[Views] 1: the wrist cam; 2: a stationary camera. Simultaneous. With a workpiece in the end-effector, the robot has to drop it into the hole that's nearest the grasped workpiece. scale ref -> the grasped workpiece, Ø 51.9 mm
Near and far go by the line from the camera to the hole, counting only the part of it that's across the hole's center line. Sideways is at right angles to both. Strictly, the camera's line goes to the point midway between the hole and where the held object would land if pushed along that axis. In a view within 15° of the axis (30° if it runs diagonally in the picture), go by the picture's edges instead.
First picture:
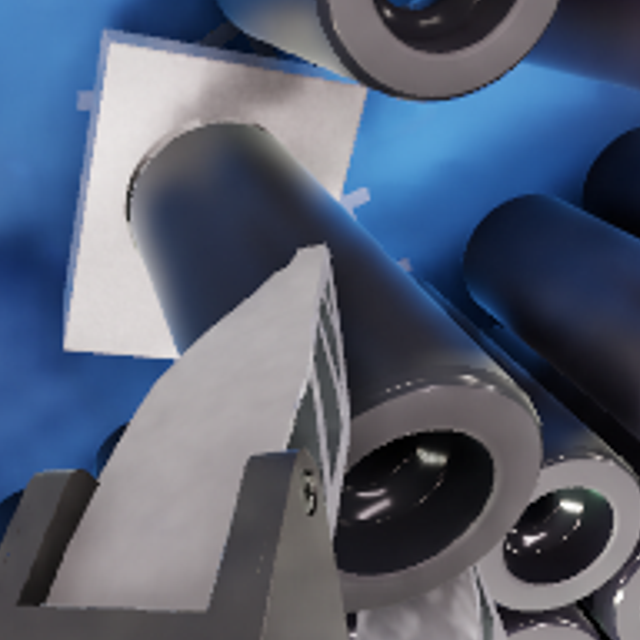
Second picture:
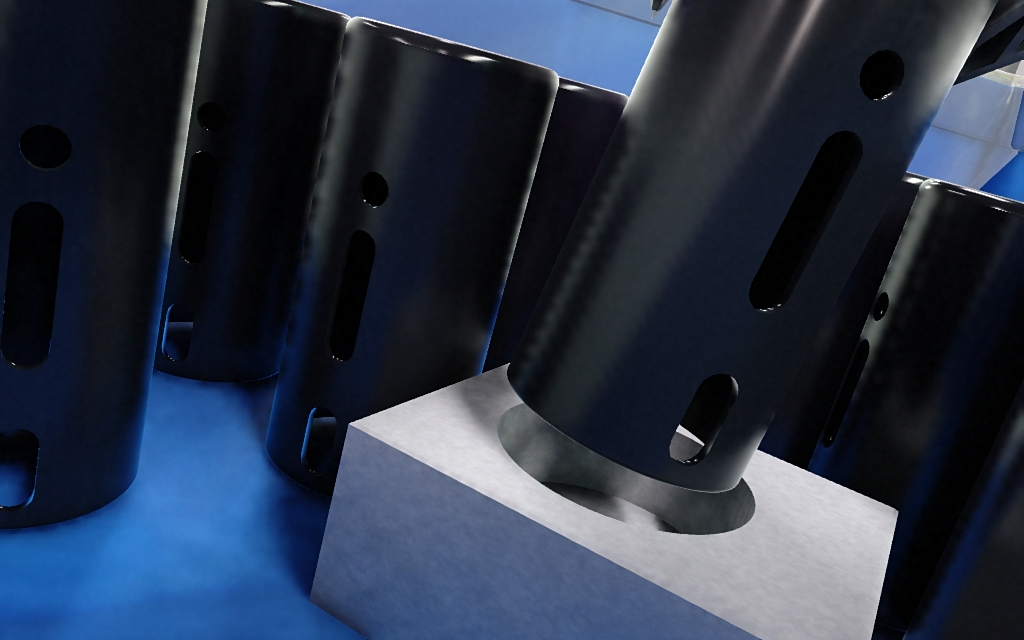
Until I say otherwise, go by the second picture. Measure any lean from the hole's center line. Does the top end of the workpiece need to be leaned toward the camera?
Yes
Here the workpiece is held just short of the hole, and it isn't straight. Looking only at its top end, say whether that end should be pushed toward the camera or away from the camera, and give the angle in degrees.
Toward the camera, 5°
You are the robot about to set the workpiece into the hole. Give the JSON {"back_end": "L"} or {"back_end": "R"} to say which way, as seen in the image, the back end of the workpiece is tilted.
{"back_end": "R"}
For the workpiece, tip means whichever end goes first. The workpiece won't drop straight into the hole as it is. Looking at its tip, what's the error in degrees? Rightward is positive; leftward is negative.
-8°
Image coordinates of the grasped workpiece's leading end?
(620, 423)
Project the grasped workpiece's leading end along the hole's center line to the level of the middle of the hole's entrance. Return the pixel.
(610, 455)
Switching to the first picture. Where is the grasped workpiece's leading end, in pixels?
(216, 205)
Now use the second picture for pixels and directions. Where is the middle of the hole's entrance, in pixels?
(625, 458)
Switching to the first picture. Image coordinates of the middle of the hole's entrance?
(215, 206)
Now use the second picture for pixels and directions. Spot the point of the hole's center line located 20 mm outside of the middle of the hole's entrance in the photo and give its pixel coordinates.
(653, 372)
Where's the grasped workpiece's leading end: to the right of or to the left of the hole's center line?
left
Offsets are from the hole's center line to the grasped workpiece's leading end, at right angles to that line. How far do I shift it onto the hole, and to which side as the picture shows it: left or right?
3.2 mm to the right
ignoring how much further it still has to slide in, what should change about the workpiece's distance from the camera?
make it farther
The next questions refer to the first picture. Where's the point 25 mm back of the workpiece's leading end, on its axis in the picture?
(242, 246)
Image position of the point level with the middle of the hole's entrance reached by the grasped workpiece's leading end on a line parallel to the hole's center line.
(211, 197)
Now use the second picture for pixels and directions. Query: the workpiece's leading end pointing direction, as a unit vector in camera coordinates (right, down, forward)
[-0.40, 0.89, 0.22]
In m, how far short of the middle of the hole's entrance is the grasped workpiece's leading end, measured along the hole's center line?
0.0076 m
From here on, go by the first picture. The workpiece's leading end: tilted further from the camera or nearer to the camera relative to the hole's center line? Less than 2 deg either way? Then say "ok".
nearer
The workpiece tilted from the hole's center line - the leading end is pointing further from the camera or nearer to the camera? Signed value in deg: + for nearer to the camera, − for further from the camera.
+9
